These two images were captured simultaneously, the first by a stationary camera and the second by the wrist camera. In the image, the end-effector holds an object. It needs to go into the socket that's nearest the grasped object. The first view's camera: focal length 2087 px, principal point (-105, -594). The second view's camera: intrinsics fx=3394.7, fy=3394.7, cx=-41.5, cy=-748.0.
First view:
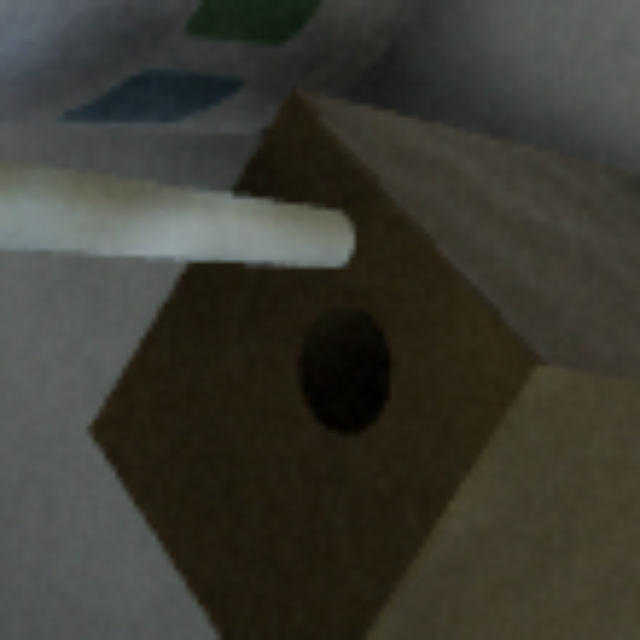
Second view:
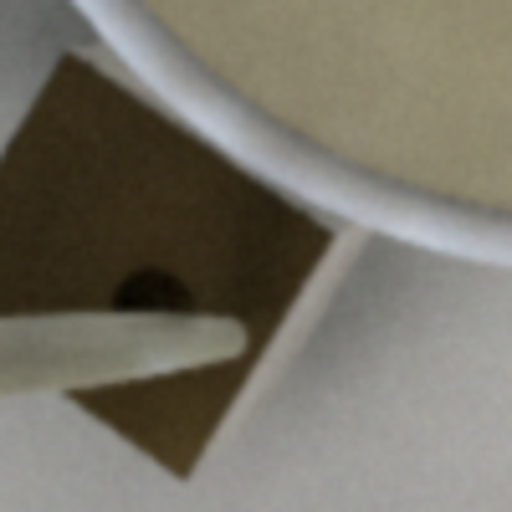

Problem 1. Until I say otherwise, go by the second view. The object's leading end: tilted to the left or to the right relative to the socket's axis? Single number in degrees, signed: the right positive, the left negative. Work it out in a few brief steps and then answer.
Leading end at (230, 337)
50 mm back along its center line: (78, 350)
If it were straight, that would be at (118, 415)
The difference has a component of 40.1 px to the left
At about 13.43 px/mm, that's 40.1 / 13.43 = 3.0 mm
Its rear end leans asin(3.0 / 50) = 3° that way, so its leading end points to the right
=> 3

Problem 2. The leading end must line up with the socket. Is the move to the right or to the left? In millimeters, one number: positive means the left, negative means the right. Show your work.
Leading end at (230, 337), socket at (152, 311)
Gap along the axis ≈ 3.3 mm
Pushed straight in, it lands at (236, 333)
Its miss has a component of 83.0 px to the right
Scale that way ≈ 11.22 px/mm
Offset = 83.0 / 11.22 = 7.4 mm
=> 7.4

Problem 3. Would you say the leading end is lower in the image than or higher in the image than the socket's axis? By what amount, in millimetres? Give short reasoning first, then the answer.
Leading end at (230, 337), socket at (152, 311)
Gap along the axis ≈ 3.3 mm
Pushed straight in, it lands at (236, 333)
Its miss has a component of 18.9 px toward the bottom of the picture
Scale that way ≈ 11.84 px/mm
Offset = 18.9 / 11.84 = 1.6 mm
=> Lower, 1.6 mm

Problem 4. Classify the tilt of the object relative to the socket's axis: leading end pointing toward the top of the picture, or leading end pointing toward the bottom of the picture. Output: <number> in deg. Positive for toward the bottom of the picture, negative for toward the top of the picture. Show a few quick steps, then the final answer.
Leading end at (230, 337)
50 mm back along its center line: (78, 350)
If it were straight, that would be at (118, 415)
The difference has a component of 63.7 px toward the top of the picture
At about 14.31 px/mm, that's 63.7 / 14.31 = 4.5 mm
Its rear end leans asin(4.5 / 50) = 5° that way, so its leading end points toward the bottom of the picture
=> 5
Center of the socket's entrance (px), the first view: (344, 369)
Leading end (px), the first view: (339, 239)
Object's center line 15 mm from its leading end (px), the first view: (150, 219)
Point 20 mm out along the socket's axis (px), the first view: (110, 335)
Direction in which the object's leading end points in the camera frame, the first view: [0.84, 0.27, 0.47]
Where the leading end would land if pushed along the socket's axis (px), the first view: (374, 246)
